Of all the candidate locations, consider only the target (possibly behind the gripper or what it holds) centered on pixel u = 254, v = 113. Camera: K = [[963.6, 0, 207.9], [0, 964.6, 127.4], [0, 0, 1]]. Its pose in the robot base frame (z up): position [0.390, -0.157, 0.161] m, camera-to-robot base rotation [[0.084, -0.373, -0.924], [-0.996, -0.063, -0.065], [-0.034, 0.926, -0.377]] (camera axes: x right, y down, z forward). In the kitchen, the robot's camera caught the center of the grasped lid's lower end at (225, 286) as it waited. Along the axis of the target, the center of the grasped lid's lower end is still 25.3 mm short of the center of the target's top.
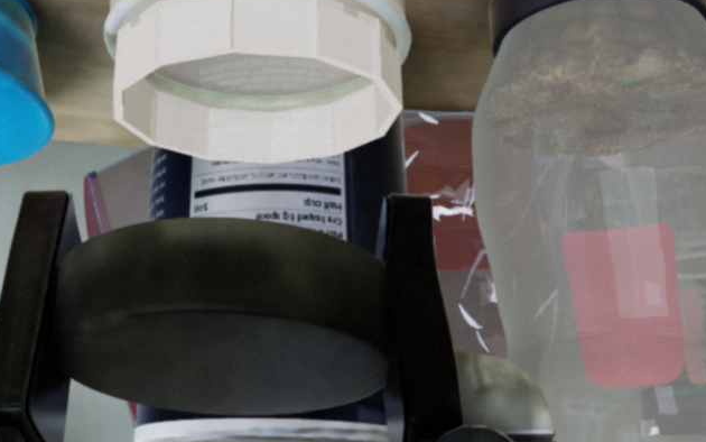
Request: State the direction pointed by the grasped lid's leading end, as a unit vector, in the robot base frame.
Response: [-0.15, -0.01, -0.99]
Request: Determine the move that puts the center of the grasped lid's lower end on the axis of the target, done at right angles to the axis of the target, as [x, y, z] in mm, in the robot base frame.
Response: [8.8, -3.0, 0.0]
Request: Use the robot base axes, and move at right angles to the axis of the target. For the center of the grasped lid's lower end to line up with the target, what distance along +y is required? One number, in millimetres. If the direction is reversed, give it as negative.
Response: -3
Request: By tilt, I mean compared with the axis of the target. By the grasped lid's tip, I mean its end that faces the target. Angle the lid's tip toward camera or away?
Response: toward
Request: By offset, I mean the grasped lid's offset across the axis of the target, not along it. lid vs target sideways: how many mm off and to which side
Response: 4 mm, left
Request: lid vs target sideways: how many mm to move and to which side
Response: 4 mm, right
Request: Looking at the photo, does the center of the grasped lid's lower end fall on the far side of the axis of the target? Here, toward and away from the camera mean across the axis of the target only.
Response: yes
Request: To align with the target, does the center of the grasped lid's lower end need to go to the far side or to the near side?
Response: near side
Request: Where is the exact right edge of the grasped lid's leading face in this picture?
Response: (392, 290)
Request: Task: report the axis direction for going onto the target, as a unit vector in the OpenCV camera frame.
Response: [0.03, -0.93, 0.38]
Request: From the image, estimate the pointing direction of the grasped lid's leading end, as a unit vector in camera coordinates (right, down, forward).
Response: [0.03, -0.86, 0.52]
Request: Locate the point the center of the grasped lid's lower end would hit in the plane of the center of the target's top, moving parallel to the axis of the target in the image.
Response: (229, 133)
